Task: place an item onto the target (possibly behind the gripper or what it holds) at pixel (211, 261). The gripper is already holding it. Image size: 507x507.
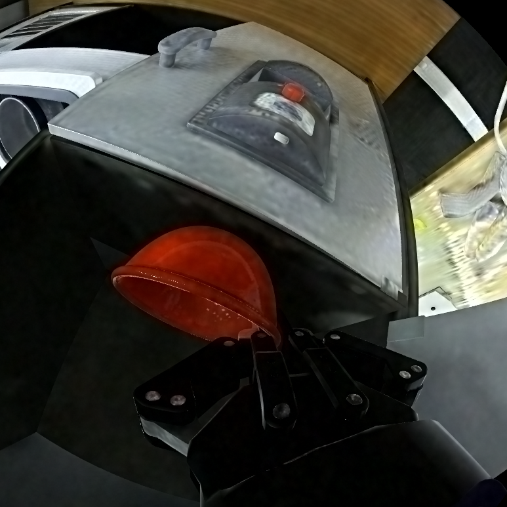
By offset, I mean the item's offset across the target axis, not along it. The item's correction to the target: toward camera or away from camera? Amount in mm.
Away from camera, 28.8 mm.

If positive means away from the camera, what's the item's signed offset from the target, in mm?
-28.8 mm

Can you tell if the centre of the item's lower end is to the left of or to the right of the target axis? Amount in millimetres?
right, 2.2 mm

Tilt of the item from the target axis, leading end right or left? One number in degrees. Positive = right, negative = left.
-1

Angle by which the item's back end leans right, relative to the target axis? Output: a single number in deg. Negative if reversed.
1

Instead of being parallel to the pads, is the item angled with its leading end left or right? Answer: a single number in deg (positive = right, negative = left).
21
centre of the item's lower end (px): (219, 251)
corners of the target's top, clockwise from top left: (48, 137), (407, 307), (305, 336), (89, 236)
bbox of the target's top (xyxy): [48, 137, 407, 336]
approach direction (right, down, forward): [0.36, -0.85, 0.38]
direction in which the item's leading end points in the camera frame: [0.34, -0.86, 0.38]
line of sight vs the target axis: 64 degrees
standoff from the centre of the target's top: 4.2 mm
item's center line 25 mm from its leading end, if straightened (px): (205, 282)
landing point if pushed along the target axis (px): (221, 246)
